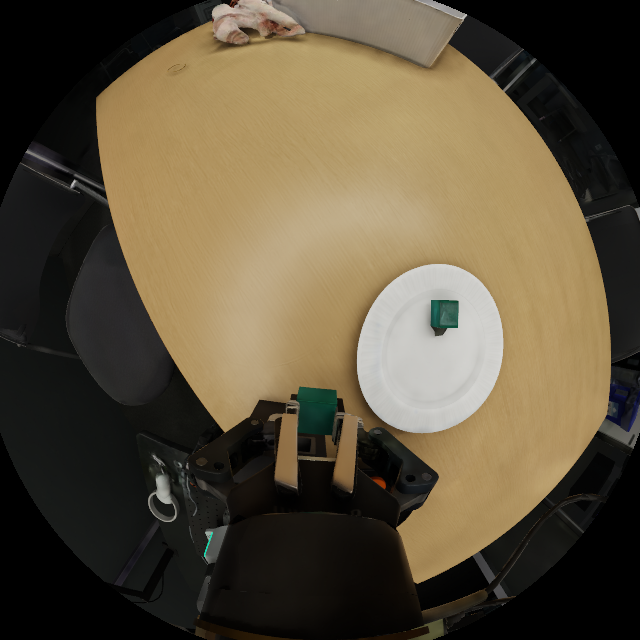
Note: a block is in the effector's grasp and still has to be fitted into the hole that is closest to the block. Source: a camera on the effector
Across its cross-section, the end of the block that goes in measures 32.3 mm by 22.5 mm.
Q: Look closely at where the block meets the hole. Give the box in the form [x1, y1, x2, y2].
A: [250, 330, 400, 480]
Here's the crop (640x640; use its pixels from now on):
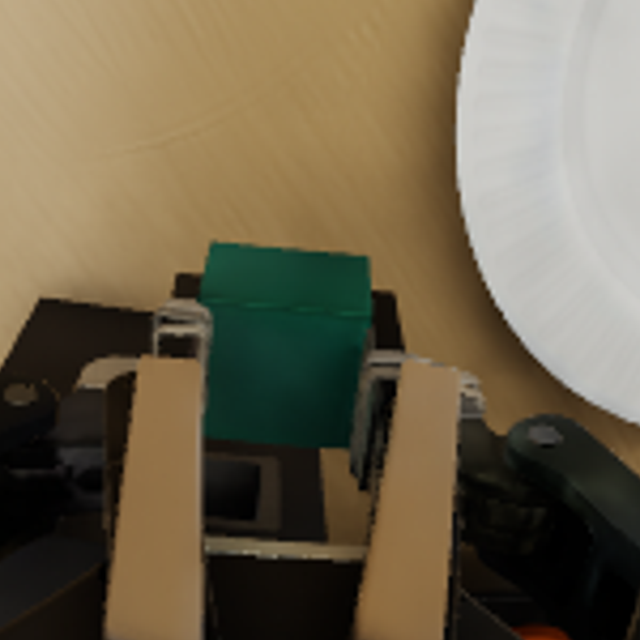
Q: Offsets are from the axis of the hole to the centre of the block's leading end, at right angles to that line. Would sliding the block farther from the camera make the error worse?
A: No
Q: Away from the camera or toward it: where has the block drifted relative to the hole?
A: Toward it
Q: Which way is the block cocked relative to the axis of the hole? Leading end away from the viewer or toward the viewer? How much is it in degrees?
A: away, 10°
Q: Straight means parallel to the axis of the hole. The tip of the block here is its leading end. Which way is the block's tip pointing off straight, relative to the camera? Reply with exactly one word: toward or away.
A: away
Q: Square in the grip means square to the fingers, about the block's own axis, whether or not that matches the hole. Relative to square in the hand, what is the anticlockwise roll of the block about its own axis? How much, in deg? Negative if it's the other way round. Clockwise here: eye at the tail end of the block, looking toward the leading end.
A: -2
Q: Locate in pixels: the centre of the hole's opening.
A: (185, 484)
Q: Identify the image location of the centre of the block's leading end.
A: (273, 410)
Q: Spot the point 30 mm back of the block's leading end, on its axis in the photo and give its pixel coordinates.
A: (285, 293)
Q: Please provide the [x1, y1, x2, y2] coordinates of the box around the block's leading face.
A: [188, 370, 351, 452]
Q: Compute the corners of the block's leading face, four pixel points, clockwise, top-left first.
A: (202, 370), (350, 384), (351, 452), (188, 436)
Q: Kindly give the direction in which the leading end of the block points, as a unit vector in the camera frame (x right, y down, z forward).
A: [-0.09, 0.97, 0.24]
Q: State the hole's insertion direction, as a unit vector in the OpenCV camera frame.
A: [-0.11, 0.99, 0.07]
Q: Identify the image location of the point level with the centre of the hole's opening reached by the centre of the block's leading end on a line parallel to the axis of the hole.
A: (262, 501)
